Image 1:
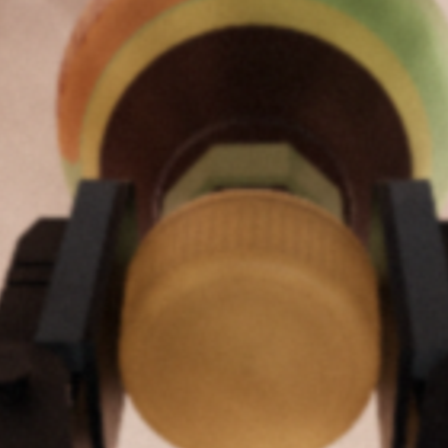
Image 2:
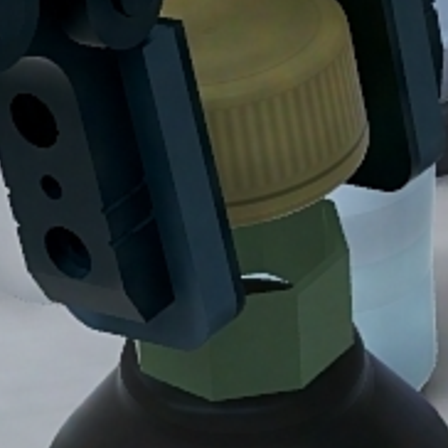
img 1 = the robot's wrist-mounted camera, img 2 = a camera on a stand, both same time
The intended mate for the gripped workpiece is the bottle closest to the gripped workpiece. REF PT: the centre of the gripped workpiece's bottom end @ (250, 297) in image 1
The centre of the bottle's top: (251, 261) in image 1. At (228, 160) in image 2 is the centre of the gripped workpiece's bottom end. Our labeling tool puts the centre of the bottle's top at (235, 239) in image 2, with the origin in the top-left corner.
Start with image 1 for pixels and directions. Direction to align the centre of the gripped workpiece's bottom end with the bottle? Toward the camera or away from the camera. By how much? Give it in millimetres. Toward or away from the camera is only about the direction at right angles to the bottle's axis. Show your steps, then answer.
Image 1: leading end at (250, 297), bottle at (251, 261)
Image 2: leading end at (228, 160), bottle at (235, 239)
Let g be the gap along the axis, d the offset away from image 1's camera, and s the offset to the right in image 1
s ≈ 0.0 mm
In image 1 it looks 4.6 mm out along the axis: 0.4 g + 0.92 d = 4.6
In image 2 it looks 8.9 mm out along the axis: 0.82 g + 0.38 d - 0.43 s = 8.9
Solving: g = 10.7 mm, d = 0.4 mm
Answer: toward, 0.4 mm
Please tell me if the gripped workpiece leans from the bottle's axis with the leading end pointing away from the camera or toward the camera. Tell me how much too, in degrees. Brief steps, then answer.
If it were straight, the gripped workpiece would be seen about 25° from end-on
It's seen about 31° from end-on
Its rear end leans 31 - 25 = 6° away from the camera, so its leading end points toward the camera
Answer: toward, 6°
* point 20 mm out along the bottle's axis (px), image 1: (249, 327)
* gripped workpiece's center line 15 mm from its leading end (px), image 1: (248, 363)
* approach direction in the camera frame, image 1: [0.12, -0.40, 0.91]
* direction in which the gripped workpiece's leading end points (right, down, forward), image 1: [0.12, -0.50, 0.86]
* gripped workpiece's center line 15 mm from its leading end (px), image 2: (210, 42)
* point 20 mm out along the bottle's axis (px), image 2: (226, 91)
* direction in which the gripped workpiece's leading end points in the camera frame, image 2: [0.13, 0.84, 0.53]
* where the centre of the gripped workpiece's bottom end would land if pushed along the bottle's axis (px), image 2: (233, 238)
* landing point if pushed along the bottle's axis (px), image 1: (251, 263)
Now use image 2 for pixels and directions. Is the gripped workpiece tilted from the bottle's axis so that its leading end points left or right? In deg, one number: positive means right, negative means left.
5
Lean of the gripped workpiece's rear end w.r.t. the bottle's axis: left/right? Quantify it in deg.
left, 5°
